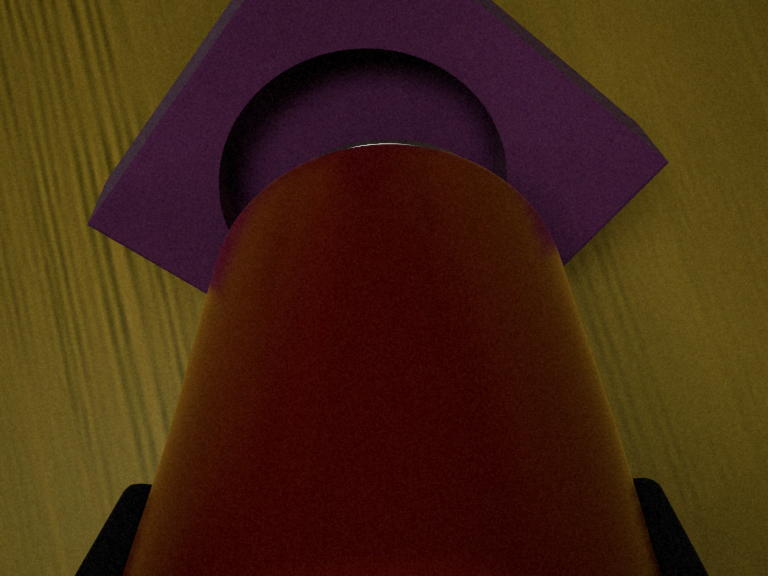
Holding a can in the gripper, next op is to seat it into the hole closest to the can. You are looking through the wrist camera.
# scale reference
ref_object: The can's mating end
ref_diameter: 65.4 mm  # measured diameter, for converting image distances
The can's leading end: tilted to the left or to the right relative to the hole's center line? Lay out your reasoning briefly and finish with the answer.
Leading end at (387, 259)
50 mm back along its center line: (388, 425)
If it were straight, that would be at (410, 422)
The difference has a component of 22.5 px to the left
At about 6.41 px/mm, that's 22.5 / 6.41 = 3.5 mm
Its rear end leans asin(3.5 / 50) = 4° that way, so its leading end points to the right
Answer: right
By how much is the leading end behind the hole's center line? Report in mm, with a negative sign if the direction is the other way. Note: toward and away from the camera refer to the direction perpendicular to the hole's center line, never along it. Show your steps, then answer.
Leading end at (387, 259), hole at (364, 190)
Gap along the axis ≈ 30.8 mm
Pushed straight in, it lands at (377, 191)
Its miss has a component of 2.8 px away from the viewer
Scale that way ≈ 3.89 px/mm
Offset = 2.8 / 3.89 = 0.7 mm
Answer: 0.7
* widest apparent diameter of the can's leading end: 266 px
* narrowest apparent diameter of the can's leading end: 227 px
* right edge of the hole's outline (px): (506, 172)
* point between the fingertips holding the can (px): (390, 496)
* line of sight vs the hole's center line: 26°
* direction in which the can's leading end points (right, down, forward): [0.00, -0.54, 0.84]
